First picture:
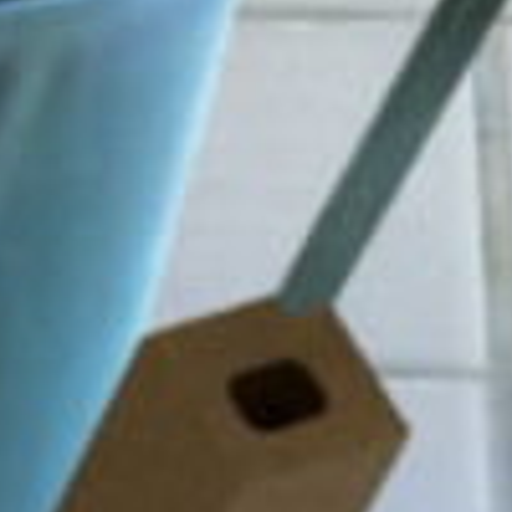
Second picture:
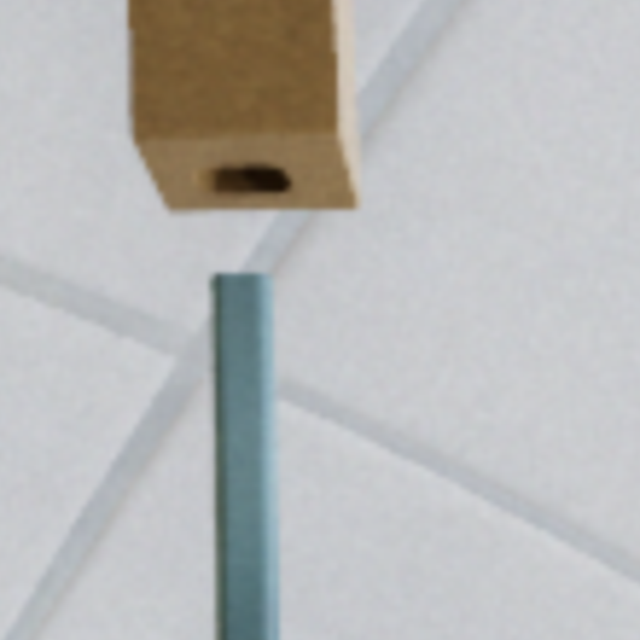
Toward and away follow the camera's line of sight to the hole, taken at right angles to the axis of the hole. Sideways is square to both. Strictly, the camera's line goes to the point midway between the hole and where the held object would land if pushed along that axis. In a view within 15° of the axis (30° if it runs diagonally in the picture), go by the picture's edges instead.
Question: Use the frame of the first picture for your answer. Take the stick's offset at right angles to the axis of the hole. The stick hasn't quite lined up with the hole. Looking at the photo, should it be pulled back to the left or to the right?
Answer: It should be pulled back to the right.
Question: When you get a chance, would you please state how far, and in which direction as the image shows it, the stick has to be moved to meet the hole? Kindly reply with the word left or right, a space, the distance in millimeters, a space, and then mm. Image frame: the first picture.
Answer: right 1.5 mm
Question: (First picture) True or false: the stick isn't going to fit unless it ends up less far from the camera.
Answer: True
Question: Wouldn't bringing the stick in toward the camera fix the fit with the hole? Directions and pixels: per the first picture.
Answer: Yes
